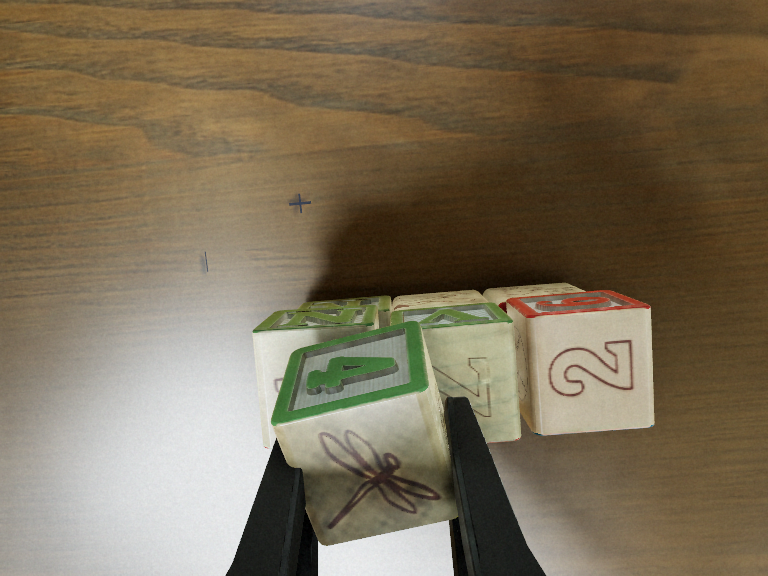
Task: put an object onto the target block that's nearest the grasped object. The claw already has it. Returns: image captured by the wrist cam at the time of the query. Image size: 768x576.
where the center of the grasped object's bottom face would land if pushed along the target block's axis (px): (373, 382)
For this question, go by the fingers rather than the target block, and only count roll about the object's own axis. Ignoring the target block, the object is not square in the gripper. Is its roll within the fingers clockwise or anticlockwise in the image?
Anticlockwise
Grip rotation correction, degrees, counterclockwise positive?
-12°
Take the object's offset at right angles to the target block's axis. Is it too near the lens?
Yes
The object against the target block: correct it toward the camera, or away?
away
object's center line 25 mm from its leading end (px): (370, 457)
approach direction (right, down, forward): [0.02, -0.13, 0.99]
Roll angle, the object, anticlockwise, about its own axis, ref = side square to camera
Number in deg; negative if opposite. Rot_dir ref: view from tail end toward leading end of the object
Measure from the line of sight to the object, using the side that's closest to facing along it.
17
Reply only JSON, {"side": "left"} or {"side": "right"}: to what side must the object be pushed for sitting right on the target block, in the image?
{"side": "left"}
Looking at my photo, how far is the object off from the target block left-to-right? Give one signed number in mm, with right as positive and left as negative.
+13 mm
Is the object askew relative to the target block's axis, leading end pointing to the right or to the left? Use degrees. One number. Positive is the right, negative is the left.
-5
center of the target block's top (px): (316, 388)
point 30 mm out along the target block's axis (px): (296, 434)
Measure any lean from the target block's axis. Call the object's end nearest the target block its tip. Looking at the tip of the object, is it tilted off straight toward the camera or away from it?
Toward
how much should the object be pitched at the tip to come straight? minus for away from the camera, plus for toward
-13°
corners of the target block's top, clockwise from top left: (251, 330), (371, 323), (380, 444), (263, 451)
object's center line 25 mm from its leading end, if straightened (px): (366, 428)
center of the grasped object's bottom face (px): (372, 389)
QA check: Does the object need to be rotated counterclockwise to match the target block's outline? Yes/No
No
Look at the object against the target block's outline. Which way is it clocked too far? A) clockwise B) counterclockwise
B
